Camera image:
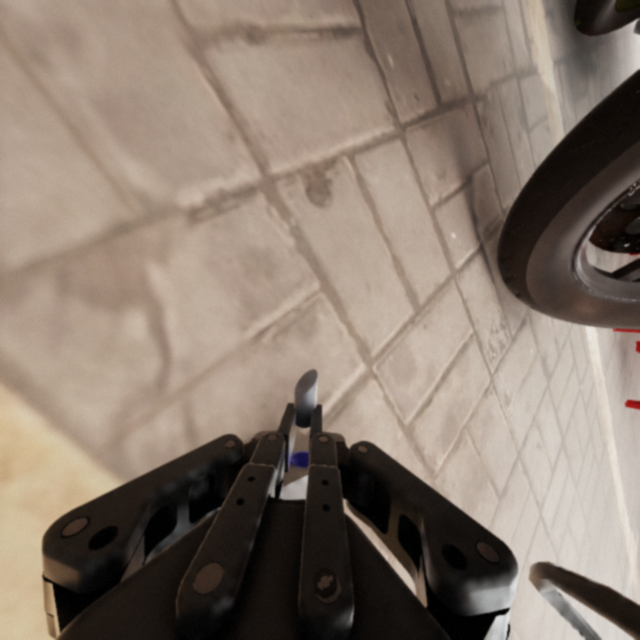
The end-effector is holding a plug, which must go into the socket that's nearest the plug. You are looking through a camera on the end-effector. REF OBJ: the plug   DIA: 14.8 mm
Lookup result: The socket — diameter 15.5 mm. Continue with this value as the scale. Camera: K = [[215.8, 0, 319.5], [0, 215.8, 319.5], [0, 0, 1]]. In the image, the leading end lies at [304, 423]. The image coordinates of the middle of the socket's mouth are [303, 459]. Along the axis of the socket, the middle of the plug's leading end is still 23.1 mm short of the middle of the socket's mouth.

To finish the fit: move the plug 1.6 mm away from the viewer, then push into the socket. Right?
Not yet. That move goes the wrong way. Tilt the plug's back end 10° away from the viewer, pivoting on its leading end. Shift the plug 1.6 mm toward the viewer. Then guide it straight in.
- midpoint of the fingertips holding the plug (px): [304, 417]
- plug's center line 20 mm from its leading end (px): [305, 395]
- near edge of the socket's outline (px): [302, 466]
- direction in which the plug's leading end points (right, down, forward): [-0.05, 0.99, 0.16]
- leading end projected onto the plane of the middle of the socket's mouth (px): [302, 457]
